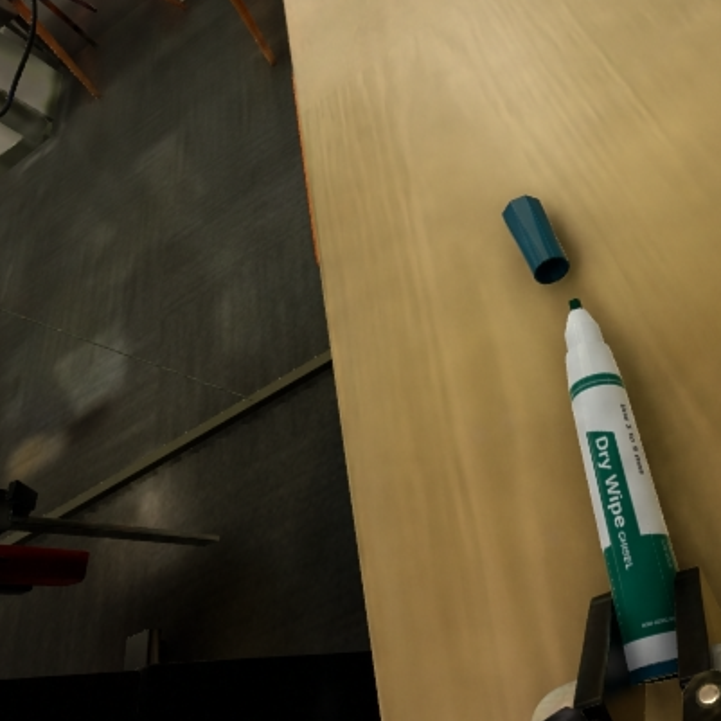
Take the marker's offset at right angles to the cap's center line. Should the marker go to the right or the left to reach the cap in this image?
The left

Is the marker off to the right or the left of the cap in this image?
The right

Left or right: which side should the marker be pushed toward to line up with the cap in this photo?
left

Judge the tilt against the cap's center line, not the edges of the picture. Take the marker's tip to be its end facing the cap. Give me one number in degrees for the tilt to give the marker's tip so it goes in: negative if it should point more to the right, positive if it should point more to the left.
+10°

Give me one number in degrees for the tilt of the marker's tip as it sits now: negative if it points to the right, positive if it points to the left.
-10°

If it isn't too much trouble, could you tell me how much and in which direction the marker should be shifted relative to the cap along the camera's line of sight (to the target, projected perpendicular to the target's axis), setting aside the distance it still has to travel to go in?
2 mm away from the camera

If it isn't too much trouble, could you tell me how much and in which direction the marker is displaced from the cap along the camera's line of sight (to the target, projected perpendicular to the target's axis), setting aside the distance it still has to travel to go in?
2 mm toward the camera

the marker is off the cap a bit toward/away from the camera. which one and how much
toward, 2 mm
